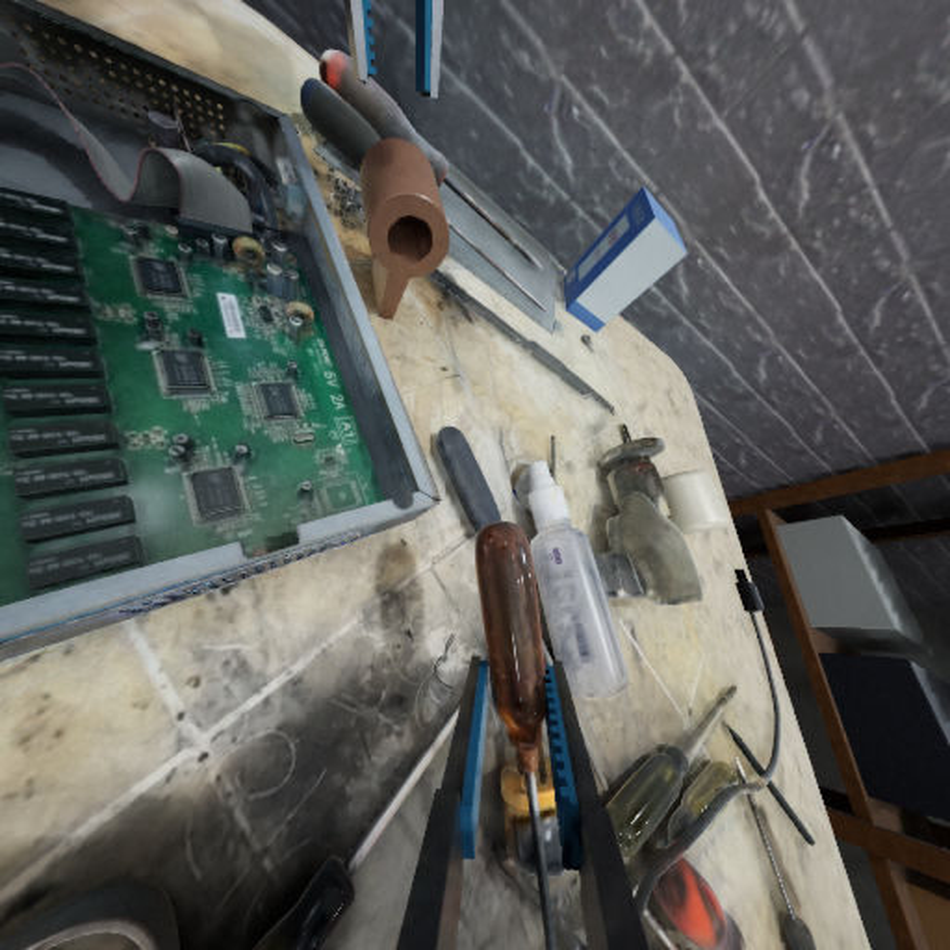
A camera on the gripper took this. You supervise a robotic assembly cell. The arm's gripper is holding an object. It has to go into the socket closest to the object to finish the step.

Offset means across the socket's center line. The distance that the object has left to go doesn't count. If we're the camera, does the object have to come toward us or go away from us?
away from us

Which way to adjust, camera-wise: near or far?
Far.

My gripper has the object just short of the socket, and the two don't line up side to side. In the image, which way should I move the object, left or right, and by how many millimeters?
Left, 12 mm

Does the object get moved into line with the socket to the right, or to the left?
left

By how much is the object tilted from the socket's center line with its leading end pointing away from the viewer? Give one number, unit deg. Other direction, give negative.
-3

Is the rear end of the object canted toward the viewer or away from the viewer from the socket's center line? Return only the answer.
away

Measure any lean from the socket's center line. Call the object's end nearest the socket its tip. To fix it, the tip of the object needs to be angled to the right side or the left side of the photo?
It needs to be angled to the left side.

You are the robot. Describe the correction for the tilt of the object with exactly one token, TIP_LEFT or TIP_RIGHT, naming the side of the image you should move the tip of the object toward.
TIP_LEFT

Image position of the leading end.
[498, 521]

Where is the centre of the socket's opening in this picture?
[410, 241]

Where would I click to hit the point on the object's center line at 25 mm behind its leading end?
[505, 581]

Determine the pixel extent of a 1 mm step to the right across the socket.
1.6

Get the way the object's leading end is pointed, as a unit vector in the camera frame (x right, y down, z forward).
[-0.11, -0.97, 0.23]

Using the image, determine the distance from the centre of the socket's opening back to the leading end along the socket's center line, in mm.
183

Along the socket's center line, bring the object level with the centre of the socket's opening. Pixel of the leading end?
[427, 230]
